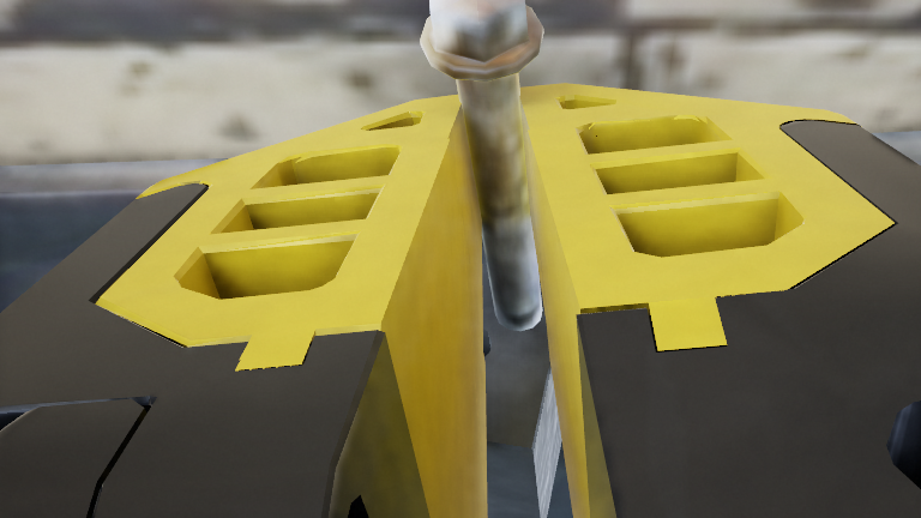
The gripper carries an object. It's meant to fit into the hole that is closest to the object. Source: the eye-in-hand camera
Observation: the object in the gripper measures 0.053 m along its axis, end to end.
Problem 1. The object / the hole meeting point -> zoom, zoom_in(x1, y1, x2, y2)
zoom_in(380, 100, 670, 390)
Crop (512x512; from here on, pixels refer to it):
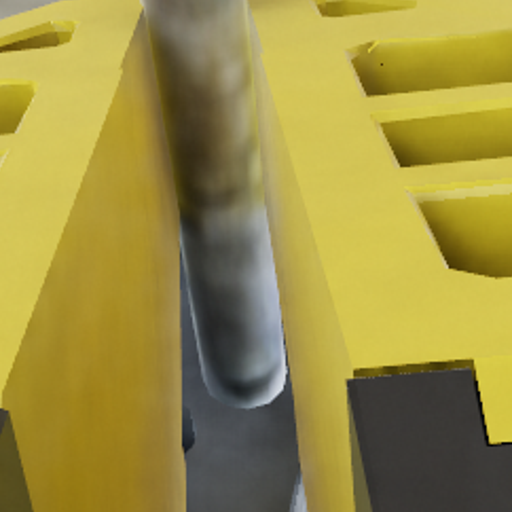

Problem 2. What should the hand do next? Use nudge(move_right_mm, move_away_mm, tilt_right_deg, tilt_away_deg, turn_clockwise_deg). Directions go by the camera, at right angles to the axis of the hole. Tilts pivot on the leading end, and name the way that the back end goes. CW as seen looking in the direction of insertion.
nudge(-7.4, 2.4, 1, 0, 0)

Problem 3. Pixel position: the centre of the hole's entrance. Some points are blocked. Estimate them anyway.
(154, 430)

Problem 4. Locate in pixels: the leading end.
(244, 375)

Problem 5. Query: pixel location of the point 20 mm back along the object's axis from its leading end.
(221, 206)

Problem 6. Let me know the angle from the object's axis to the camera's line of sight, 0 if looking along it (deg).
34

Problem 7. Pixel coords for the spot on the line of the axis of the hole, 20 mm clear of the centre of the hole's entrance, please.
(126, 279)

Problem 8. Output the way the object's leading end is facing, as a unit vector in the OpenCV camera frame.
[0.12, 0.59, 0.80]

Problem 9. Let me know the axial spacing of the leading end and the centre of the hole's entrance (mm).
9.4

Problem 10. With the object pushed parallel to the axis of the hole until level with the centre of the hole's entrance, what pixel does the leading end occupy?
(251, 442)

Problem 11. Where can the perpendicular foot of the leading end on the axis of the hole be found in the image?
(141, 363)

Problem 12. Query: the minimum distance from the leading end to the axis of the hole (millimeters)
7.8
